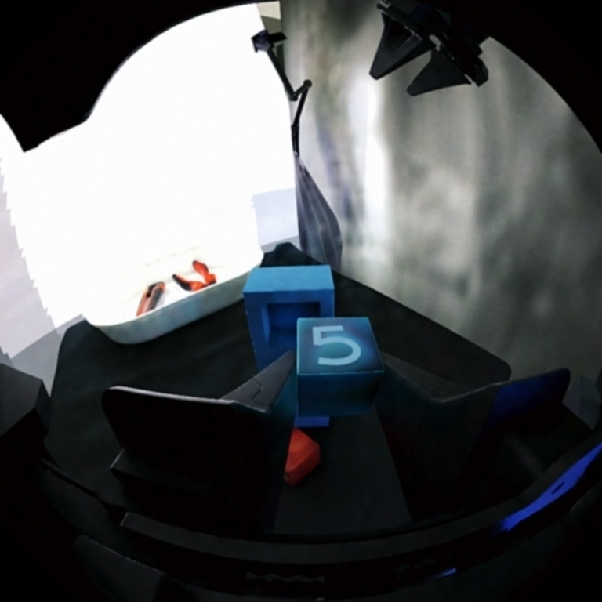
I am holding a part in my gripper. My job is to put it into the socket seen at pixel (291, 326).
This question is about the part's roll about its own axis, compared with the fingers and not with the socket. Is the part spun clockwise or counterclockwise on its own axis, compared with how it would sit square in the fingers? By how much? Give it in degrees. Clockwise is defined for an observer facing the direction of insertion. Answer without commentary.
clockwise, 0.9°

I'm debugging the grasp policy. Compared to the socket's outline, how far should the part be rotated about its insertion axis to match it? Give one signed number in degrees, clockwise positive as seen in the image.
-2.4°

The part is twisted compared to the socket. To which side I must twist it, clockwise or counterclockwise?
Counterclockwise

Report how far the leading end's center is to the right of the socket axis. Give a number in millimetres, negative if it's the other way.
19.6

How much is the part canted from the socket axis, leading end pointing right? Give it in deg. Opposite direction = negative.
-1.4

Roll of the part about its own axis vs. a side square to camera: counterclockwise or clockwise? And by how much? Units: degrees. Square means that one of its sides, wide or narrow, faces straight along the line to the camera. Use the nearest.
clockwise, 9.6°

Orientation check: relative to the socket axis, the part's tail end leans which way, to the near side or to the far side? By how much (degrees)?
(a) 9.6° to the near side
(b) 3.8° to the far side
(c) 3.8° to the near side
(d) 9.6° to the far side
b

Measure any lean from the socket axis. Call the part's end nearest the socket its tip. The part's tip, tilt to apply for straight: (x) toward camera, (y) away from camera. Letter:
y

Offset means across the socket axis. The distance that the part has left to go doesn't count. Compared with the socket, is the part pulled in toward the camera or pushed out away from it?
Pulled in

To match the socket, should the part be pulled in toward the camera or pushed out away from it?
Pushed out
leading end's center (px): [331, 342]
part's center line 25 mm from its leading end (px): [336, 387]
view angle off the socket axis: 37.4°
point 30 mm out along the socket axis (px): [288, 365]
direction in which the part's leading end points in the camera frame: [-0.01, -0.58, 0.82]
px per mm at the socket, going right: 1.8
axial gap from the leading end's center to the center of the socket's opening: 26.7 mm
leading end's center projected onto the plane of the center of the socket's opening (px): [327, 310]
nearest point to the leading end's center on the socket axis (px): [289, 360]
